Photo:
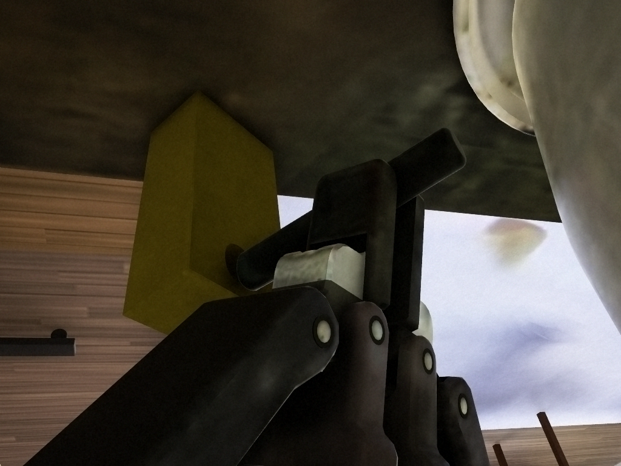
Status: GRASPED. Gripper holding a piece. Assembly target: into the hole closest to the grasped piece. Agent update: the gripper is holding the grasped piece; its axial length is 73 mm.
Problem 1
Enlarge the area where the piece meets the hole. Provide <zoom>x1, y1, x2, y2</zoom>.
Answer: <zoom>180, 210, 310, 340</zoom>
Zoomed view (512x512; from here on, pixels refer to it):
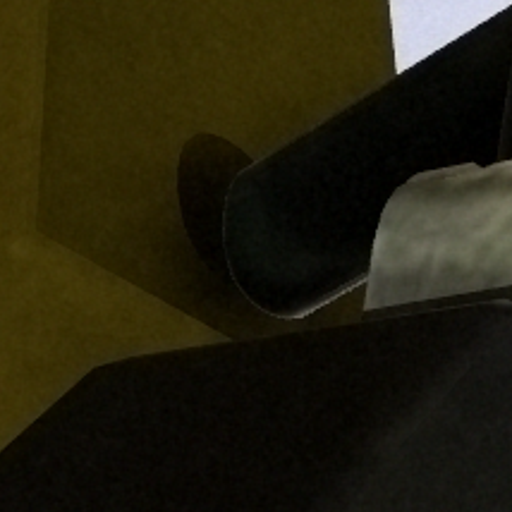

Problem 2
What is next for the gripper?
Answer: Swing the piece's tail end 2° to the far side, pivoting on its leading end. Shift the piece 0.0032 m toward the top of the picture and 0.0066 m to the far side. Then slide it straight in.
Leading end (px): [257, 252]
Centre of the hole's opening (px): [236, 216]
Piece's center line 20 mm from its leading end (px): [453, 132]
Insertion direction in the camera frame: [-0.76, 0.50, 0.41]
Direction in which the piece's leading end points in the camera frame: [-0.77, 0.47, 0.44]
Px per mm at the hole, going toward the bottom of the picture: 12.4
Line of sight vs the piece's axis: 56°
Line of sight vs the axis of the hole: 58°
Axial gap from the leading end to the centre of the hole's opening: 0.0039 m
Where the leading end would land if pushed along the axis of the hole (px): [221, 275]
